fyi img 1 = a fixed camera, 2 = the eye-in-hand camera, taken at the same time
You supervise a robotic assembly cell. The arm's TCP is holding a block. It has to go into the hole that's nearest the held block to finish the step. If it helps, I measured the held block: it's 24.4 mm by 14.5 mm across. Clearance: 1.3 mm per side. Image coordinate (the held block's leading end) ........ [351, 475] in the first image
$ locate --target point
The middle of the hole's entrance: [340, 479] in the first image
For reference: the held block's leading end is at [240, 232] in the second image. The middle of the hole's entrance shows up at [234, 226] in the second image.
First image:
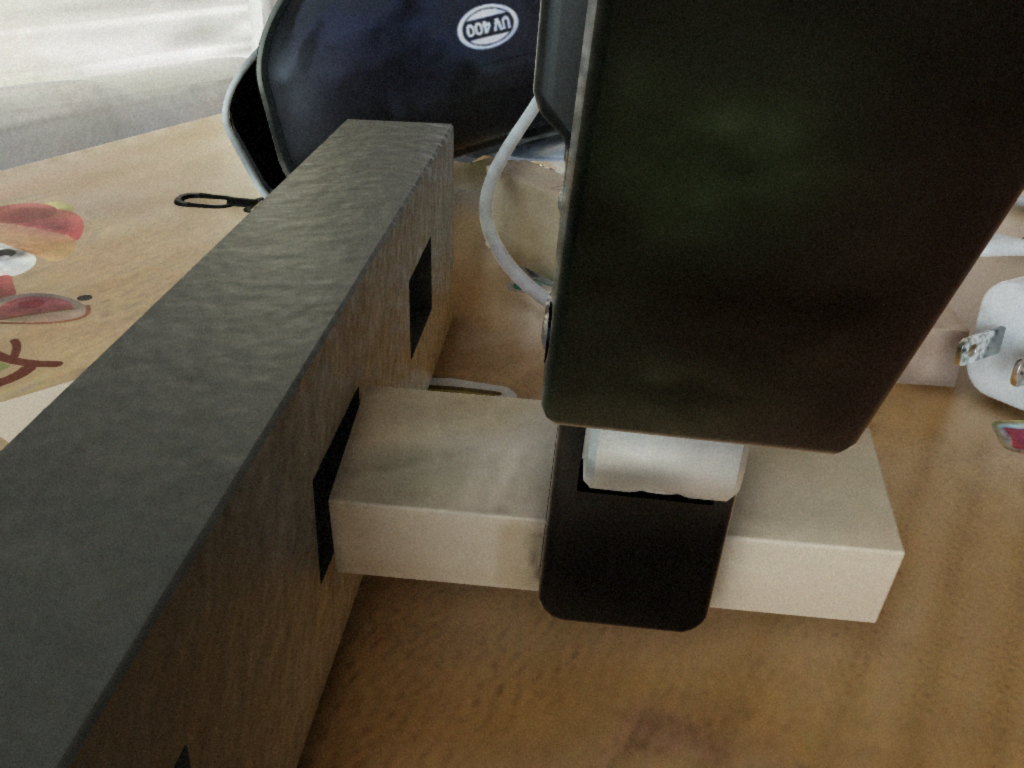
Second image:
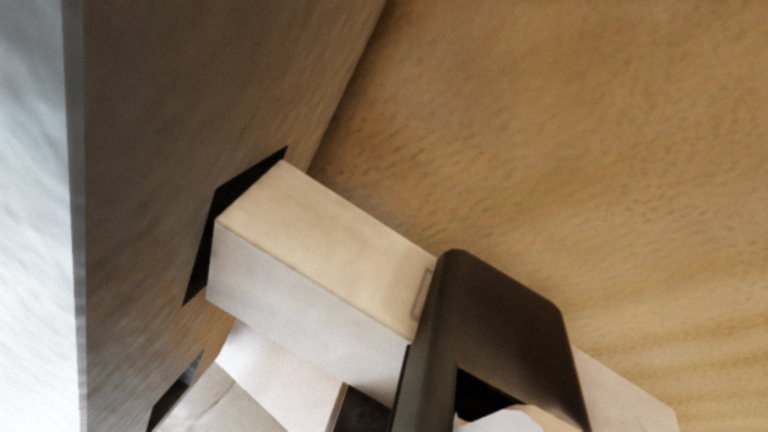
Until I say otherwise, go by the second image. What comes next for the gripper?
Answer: Turn the block 11.6 degrees clockwise, as seen from its rear end. Then guide it straight in.
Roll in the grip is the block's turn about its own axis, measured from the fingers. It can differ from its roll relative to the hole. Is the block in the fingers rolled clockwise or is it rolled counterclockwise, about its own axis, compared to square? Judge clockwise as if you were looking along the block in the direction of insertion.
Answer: Counterclockwise
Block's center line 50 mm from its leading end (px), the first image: [698, 506]
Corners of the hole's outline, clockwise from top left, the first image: [358, 385], [363, 479], [320, 585], [312, 480]
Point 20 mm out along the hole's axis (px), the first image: [478, 489]
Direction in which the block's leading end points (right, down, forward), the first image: [-1.00, -0.08, 0.05]
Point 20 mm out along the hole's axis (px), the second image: [339, 294]
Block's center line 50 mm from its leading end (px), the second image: [498, 392]
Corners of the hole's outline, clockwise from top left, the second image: [215, 188], [289, 144], [245, 249], [181, 308]
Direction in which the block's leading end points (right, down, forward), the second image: [-0.84, -0.54, -0.07]
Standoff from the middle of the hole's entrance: 1.5 mm
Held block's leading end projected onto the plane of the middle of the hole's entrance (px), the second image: [232, 227]
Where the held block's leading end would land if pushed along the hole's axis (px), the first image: [341, 474]
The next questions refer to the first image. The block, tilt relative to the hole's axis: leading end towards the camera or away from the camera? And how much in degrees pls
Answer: Towards, 1.0 degrees
